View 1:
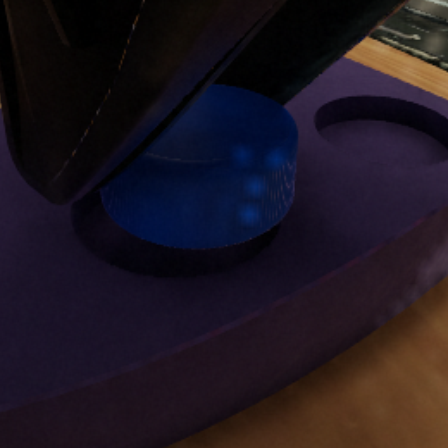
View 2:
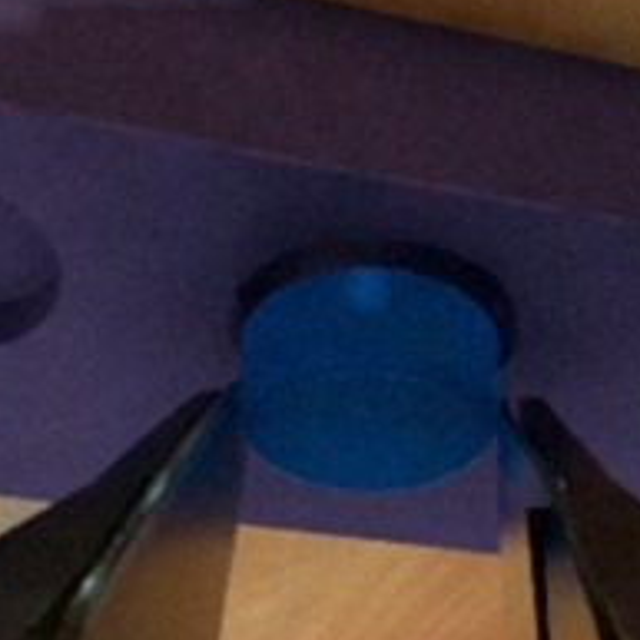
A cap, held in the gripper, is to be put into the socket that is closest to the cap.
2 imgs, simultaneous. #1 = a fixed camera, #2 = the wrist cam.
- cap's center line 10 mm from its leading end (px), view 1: (197, 130)

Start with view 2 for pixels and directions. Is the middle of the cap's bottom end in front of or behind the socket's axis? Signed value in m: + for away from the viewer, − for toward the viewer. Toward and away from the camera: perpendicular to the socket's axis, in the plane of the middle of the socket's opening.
-0.0049
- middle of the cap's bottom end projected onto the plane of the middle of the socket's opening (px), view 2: (372, 308)
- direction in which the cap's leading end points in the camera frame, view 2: [-0.02, -0.83, 0.56]
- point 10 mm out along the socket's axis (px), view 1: (175, 152)
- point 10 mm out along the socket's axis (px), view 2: (371, 399)
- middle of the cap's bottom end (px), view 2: (370, 348)
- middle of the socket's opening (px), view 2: (374, 332)
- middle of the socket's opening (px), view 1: (176, 203)
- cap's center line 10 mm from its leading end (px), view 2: (369, 419)
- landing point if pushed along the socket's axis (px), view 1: (197, 215)
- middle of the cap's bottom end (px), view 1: (197, 185)

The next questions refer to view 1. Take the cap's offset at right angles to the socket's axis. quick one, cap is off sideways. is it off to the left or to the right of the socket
to the right

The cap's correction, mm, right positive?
-3.4 mm
